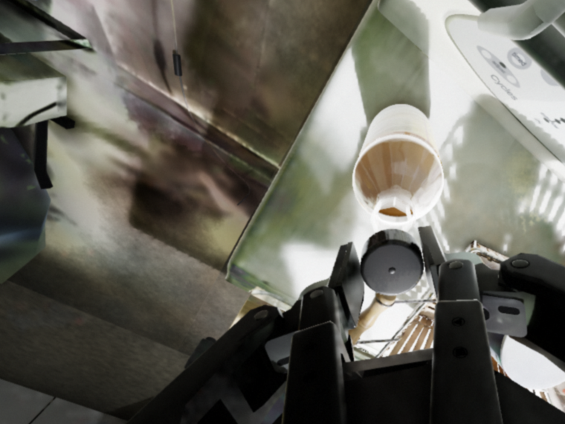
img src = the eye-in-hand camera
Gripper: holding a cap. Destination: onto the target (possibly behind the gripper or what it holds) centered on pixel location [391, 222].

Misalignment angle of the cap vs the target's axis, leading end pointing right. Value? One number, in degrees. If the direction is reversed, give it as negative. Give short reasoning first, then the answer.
Leading end at (391, 256)
10 mm back along its center line: (391, 267)
If it were straight, that would be at (390, 270)
The difference has a component of 1.1 px right
At about 2.16 px/mm, that's 1.1 / 2.16 = 0.5 mm
Its back end leans asin(0.5 / 10) = 3° that way, so its leading end points left
Answer: -3

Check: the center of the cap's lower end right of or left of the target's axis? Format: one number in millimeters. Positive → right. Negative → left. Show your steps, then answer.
Leading end at (391, 256), target at (391, 222)
Gap along the axis ≈ 34.9 mm
Pushed straight on, it lands at (394, 219)
Its miss has a component of 3.1 px right
Scale that way ≈ 1.69 px/mm
Offset = 3.1 / 1.69 = 1.8 mm
Answer: 1.8

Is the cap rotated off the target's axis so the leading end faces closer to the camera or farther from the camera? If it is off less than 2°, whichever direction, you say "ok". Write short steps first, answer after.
If it were straight, the cap would be seen about 39° from end-on
It's seen about 28° from end-on
Its back end leans 39 - 28 = 11° closer to the camera, so its leading end points farther from the camera
Answer: Farther

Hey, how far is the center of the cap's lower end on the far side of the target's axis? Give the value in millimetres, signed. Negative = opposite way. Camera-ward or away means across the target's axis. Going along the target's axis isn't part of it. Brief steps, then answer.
Leading end at (391, 256), target at (391, 222)
Gap along the axis ≈ 34.9 mm
Pushed straight on, it lands at (394, 219)
Its miss has a component of 4.0 px closer to the camera
Scale that way ≈ 1.43 px/mm
Offset = 4.0 / 1.43 = 2.8 mm
Answer: -2.8

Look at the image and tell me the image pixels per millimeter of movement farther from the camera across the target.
1.4

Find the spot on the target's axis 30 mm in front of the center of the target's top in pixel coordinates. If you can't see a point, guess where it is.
(387, 254)
